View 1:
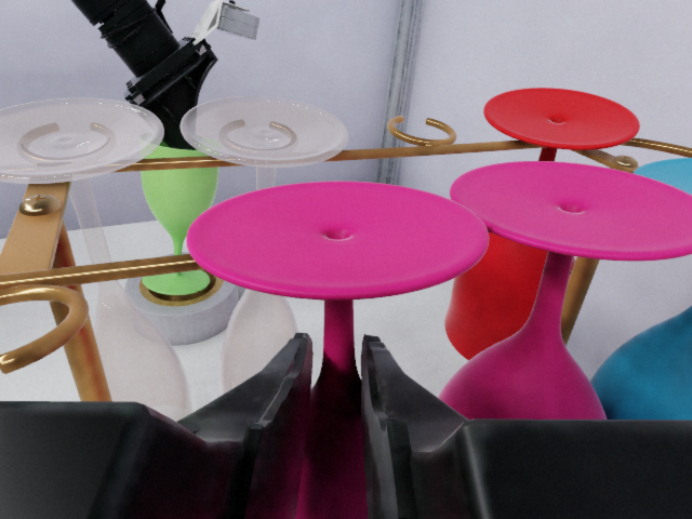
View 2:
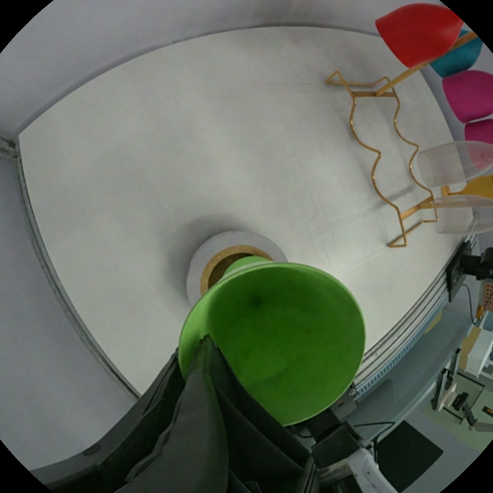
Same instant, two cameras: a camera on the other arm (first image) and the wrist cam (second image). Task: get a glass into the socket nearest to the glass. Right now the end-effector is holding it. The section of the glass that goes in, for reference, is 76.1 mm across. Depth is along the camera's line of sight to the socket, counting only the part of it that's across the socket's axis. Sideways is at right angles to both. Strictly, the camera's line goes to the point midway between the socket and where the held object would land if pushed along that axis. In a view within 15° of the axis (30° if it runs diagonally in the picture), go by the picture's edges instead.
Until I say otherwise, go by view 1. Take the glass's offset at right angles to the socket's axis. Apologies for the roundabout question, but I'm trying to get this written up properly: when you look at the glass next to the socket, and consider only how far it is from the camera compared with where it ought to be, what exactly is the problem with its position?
It's too close to the camera
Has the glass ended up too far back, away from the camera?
No
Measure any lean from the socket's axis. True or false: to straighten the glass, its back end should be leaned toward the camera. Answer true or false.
true
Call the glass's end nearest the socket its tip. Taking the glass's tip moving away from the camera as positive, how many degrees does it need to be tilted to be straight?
8°
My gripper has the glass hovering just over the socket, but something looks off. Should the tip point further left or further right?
Further right.
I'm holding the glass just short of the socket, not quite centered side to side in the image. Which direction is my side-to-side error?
Leftward.
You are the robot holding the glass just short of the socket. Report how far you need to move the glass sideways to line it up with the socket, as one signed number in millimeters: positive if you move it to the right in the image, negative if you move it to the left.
+6.2 mm
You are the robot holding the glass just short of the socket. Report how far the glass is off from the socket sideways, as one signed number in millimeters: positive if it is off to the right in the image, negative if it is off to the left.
-6.2 mm
